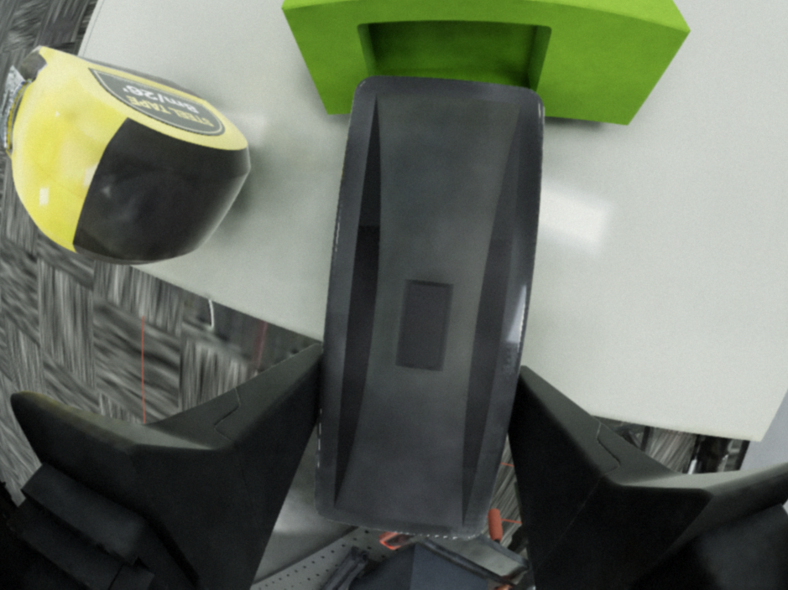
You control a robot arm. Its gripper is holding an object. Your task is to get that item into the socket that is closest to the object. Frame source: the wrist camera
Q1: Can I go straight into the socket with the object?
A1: Not yet. Tilt the object's back end 5.8° right and 14.2° closer to the camera, pivoting on its leading end. Shift the object 1 mm right and 9 mm closer to the camera. Then push it straight in.
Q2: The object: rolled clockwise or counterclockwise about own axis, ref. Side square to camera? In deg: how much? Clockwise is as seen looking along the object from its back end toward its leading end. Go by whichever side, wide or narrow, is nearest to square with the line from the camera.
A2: 1.1° counterclockwise
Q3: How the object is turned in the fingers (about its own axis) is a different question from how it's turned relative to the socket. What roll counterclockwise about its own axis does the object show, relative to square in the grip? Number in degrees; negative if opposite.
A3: 4.6
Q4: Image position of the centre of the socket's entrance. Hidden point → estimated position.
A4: (455, 63)
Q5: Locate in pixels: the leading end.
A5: (451, 101)
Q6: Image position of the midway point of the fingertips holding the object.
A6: (411, 372)
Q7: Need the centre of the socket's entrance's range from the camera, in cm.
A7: 11.0 cm
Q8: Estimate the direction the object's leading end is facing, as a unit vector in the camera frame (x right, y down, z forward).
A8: [0.11, -0.99, -0.02]
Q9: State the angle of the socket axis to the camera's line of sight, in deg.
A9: 44.8
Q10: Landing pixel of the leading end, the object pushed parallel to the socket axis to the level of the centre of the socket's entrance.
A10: (451, 83)
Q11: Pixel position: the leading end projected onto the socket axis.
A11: (456, 80)
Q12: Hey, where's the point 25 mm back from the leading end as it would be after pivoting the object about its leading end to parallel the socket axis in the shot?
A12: (453, 176)
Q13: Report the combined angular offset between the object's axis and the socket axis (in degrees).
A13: 15.3
